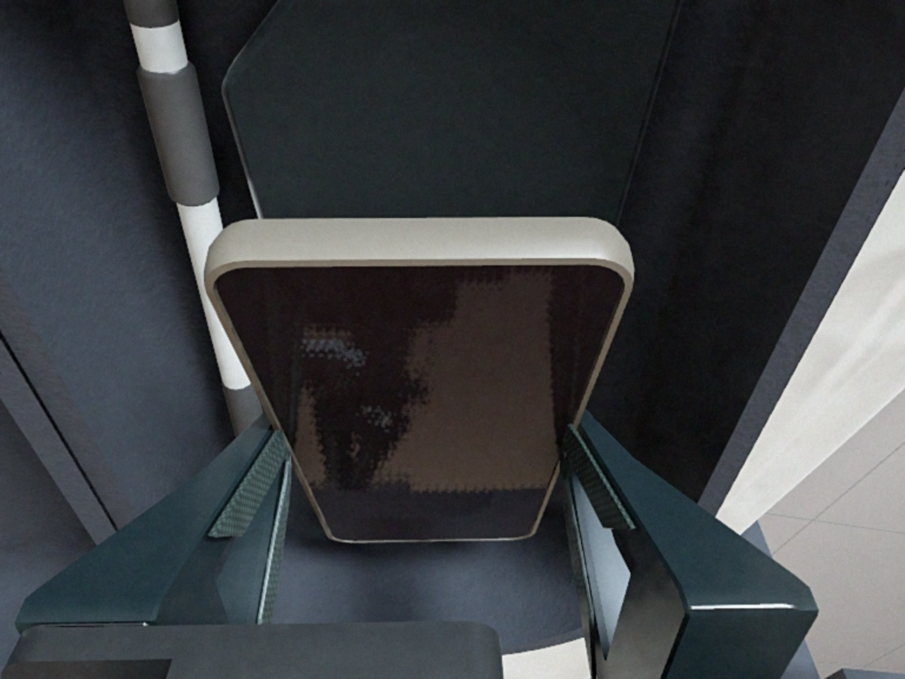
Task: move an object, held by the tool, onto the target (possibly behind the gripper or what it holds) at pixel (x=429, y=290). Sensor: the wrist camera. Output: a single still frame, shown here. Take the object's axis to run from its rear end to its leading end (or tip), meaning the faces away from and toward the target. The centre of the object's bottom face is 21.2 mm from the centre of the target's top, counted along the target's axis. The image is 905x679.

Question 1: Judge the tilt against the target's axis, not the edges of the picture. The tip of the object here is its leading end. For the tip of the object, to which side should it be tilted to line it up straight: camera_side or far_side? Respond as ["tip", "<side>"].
["tip", "far_side"]
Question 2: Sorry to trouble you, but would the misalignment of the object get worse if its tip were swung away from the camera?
No
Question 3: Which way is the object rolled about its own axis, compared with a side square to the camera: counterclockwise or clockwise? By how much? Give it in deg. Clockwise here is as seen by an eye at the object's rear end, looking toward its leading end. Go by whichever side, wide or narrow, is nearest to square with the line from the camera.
1° counterclockwise
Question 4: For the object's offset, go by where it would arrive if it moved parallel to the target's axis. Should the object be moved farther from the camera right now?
No
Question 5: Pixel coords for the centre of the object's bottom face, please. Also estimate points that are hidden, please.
(427, 420)
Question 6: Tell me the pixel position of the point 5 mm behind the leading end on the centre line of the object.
(427, 437)
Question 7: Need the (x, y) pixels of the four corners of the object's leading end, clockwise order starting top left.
(201, 214), (634, 212), (529, 512), (332, 516)
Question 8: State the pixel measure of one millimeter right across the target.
3.9
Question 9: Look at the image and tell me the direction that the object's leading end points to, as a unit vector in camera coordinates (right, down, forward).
[-0.02, -0.85, 0.53]
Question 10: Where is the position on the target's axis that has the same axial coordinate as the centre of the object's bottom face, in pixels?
(429, 347)
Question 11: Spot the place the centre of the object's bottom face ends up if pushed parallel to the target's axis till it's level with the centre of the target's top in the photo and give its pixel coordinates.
(427, 362)
